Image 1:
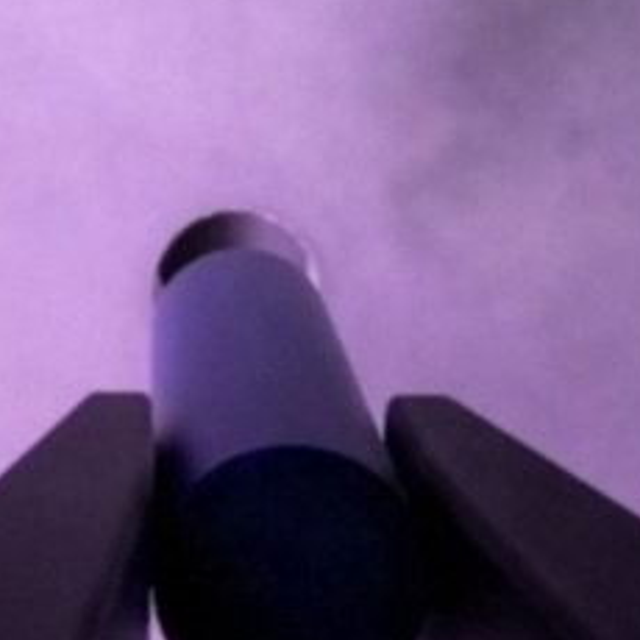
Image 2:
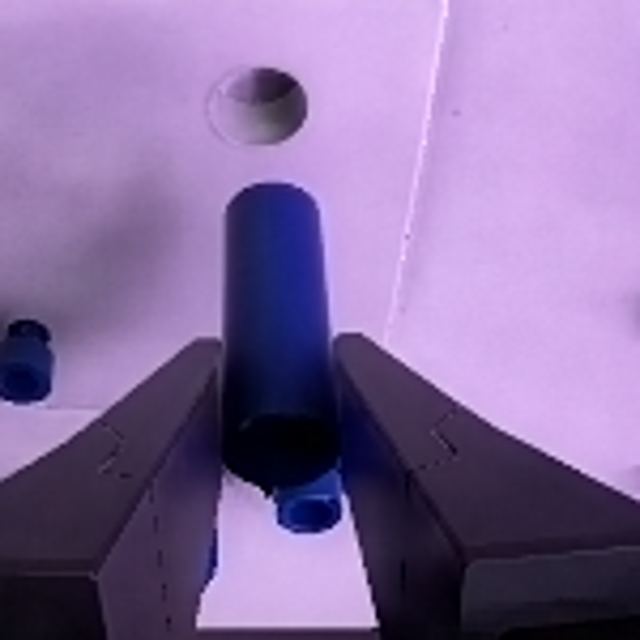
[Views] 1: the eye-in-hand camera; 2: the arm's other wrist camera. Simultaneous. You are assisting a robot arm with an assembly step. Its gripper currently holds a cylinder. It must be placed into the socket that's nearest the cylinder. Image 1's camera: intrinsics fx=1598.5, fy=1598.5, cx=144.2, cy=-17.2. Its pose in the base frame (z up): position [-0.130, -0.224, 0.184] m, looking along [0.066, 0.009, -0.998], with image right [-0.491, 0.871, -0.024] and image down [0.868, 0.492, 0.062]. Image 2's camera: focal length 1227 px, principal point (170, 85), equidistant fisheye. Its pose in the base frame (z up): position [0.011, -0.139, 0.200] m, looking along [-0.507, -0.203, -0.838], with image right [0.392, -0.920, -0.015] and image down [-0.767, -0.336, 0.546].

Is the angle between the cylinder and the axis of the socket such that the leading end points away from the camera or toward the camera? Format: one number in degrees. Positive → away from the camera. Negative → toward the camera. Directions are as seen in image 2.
0
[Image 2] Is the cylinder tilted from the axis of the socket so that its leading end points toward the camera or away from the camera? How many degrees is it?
0°
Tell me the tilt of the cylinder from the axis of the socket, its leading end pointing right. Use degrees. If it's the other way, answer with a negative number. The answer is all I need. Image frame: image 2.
1
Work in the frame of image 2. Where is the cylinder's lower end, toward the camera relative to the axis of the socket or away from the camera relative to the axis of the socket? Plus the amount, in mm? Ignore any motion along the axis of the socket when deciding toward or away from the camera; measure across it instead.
away, 3.0 mm
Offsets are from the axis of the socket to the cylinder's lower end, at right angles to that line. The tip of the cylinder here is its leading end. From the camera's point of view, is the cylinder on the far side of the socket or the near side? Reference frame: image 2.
The far side
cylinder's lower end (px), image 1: (240, 336)
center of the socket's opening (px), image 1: (236, 291)
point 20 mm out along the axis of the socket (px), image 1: (243, 346)
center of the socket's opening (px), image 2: (259, 108)
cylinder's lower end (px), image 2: (271, 217)
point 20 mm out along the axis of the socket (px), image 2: (265, 177)
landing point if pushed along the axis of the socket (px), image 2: (264, 122)
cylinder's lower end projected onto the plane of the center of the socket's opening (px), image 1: (231, 262)
